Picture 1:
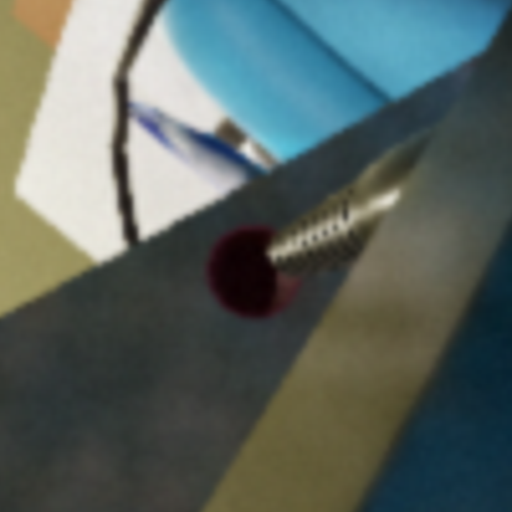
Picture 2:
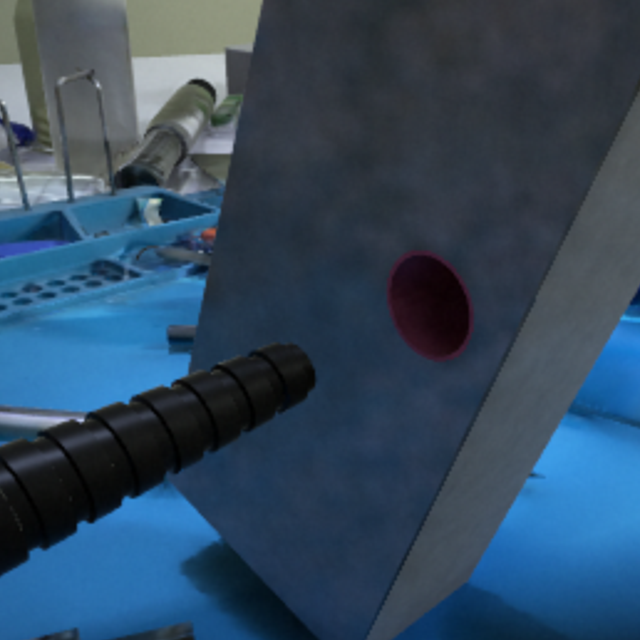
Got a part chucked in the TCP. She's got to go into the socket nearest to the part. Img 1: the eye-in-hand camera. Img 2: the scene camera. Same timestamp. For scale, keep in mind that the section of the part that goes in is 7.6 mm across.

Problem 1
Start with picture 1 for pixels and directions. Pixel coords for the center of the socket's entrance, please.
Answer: x=254, y=271
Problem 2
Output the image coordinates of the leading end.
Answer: x=290, y=254
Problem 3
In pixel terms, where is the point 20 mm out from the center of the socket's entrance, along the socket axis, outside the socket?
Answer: x=281, y=259
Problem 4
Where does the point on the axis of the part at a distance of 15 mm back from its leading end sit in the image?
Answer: x=330, y=237
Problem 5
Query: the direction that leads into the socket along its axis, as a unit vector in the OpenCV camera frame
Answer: [-0.27, 0.27, 0.92]
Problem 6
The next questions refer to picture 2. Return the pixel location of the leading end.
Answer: x=300, y=366
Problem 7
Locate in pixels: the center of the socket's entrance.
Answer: x=428, y=306
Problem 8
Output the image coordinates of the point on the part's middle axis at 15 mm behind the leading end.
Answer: x=164, y=430
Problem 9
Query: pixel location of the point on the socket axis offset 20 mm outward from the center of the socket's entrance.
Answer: x=293, y=359
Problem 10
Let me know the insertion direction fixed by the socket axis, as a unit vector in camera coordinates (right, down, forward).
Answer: [0.57, -0.35, 0.74]
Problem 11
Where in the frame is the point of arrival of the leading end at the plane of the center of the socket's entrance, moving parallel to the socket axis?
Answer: x=424, y=317
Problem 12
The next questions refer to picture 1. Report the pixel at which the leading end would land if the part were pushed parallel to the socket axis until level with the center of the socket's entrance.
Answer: x=264, y=266
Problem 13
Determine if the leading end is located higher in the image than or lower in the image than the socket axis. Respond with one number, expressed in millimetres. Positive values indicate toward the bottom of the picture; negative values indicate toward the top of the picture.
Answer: -0.8
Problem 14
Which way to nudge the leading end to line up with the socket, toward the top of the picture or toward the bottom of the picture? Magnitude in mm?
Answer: 0.8 mm down
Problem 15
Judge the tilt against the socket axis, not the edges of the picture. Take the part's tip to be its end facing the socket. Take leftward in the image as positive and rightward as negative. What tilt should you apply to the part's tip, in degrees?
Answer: -7°
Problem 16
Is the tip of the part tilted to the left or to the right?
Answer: The tip is tilted to the left.
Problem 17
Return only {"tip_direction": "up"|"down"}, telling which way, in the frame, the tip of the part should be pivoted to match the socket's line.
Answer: {"tip_direction": "up"}
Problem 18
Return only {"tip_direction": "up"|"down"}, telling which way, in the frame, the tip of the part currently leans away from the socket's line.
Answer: {"tip_direction": "down"}
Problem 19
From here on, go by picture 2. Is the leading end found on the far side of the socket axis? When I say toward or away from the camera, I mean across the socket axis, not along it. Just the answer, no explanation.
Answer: yes
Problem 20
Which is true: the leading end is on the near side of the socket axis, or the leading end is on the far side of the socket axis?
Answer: far side
